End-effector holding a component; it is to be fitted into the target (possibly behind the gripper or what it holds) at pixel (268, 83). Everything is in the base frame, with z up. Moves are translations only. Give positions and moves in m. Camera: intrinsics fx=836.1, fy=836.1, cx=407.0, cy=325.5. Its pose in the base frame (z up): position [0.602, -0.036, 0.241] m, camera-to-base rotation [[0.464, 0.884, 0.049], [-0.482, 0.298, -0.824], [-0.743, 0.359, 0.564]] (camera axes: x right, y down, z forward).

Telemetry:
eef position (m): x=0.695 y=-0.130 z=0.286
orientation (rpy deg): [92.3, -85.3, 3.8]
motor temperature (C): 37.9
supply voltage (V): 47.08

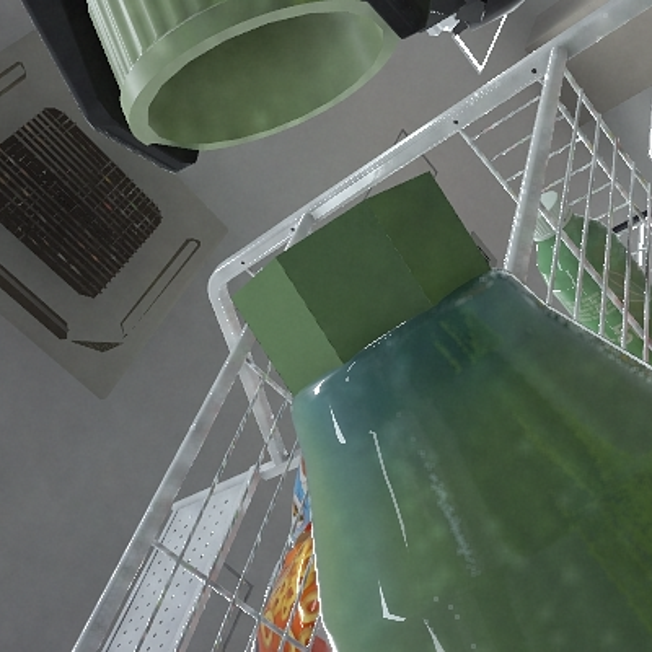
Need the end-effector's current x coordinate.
0.695 m
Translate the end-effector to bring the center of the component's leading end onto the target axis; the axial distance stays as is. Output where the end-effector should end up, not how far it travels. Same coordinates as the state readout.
x=0.695 y=-0.130 z=0.286
